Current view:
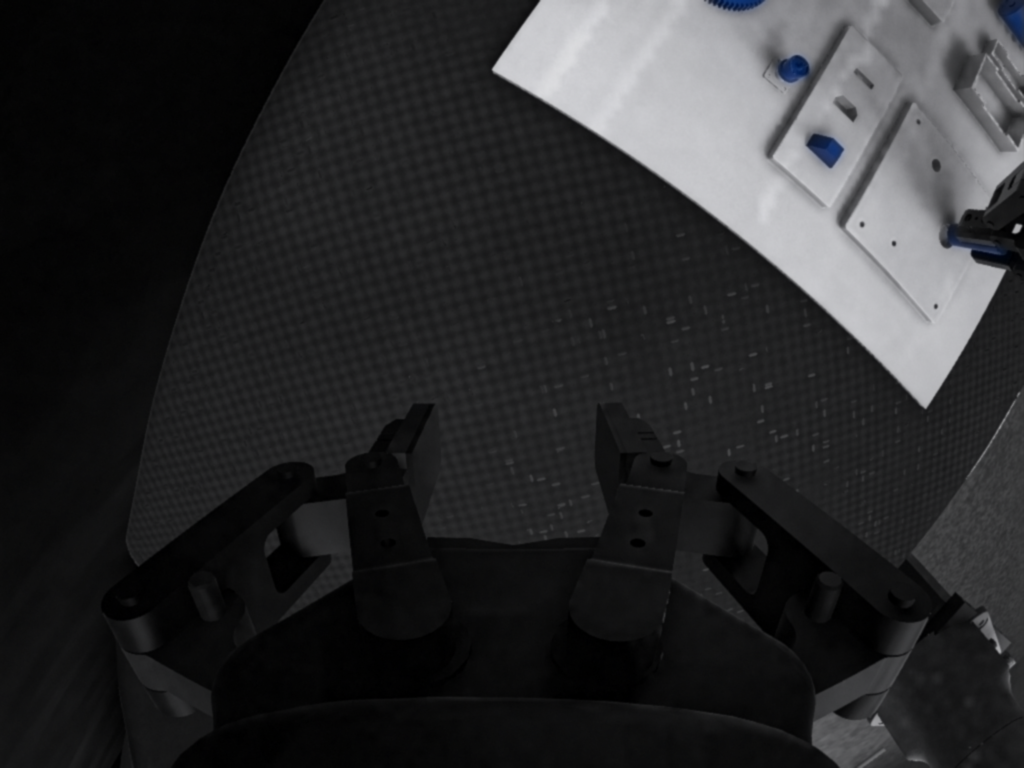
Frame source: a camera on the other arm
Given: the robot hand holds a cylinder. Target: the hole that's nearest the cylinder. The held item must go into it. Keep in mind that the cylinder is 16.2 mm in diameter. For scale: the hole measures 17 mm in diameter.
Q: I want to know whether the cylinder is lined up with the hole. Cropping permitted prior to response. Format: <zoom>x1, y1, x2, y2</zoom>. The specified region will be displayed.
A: <zoom>880, 190, 980, 290</zoom>
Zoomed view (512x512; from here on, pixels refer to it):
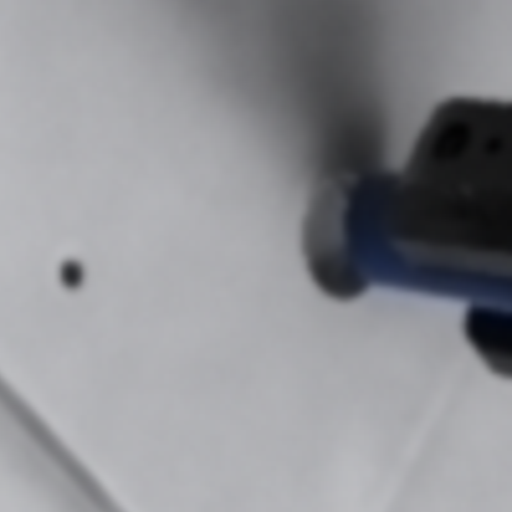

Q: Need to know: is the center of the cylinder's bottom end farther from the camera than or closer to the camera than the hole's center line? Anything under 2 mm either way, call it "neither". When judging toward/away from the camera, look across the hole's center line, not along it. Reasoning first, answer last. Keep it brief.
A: Leading end at [380, 227], hole at [344, 236]
Gap along the axis ≈ 4.0 mm
Pushed straight in, it lands at [361, 224]
Its miss has a component of 16.3 px farther from the camera
Scale that way ≈ 4.72 px/mm
Offset = 16.3 / 4.72 = 3.5 mm
So: Farther

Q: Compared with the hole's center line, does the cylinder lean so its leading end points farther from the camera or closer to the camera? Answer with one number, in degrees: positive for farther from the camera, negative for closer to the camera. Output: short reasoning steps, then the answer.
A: If it were straight, the cylinder would be seen about 46° from end-on
It's seen about 45° from end-on
Its tail end leans 46 - 45 = 1° closer to the camera, so its leading end points farther from the camera
So: 1
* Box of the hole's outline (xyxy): [303, 174, 384, 298]
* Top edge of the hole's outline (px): [347, 173]
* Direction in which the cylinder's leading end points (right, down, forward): [0.03, -0.32, 0.95]
